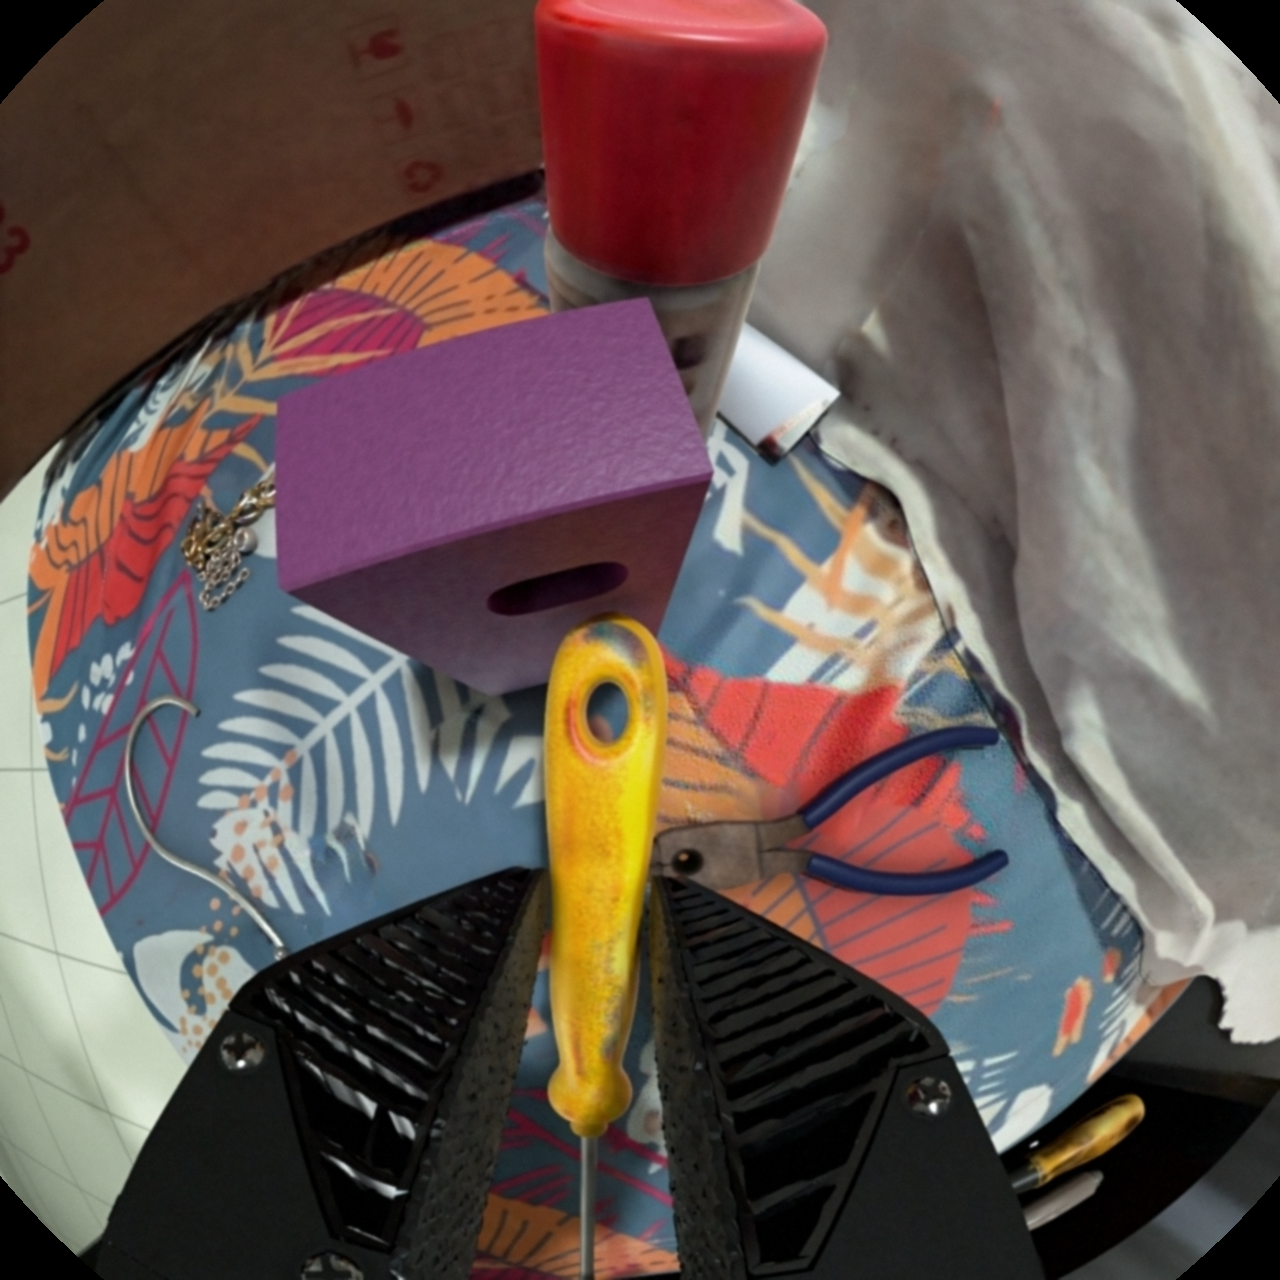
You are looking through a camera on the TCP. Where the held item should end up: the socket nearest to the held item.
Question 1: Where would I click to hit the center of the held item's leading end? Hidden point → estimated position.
(612, 611)
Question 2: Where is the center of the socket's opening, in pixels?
(558, 590)
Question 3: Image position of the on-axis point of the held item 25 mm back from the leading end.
(603, 768)
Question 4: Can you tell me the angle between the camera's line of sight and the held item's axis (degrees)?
80.3
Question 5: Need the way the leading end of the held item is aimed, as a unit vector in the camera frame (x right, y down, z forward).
[0.05, -0.99, 0.12]
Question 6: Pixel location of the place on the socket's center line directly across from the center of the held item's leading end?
(561, 603)
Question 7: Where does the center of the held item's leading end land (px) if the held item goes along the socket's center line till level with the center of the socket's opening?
(609, 599)
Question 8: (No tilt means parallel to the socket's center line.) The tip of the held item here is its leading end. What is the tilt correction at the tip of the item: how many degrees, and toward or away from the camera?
4.2° away from the camera
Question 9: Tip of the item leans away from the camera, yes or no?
No
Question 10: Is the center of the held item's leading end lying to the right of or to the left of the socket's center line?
right
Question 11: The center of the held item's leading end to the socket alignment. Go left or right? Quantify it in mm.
7.1 mm left
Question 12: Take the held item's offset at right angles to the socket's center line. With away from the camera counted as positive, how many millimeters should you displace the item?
-11.7 mm
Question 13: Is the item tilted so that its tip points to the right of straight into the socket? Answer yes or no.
yes
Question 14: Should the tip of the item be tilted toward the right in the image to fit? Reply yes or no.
no
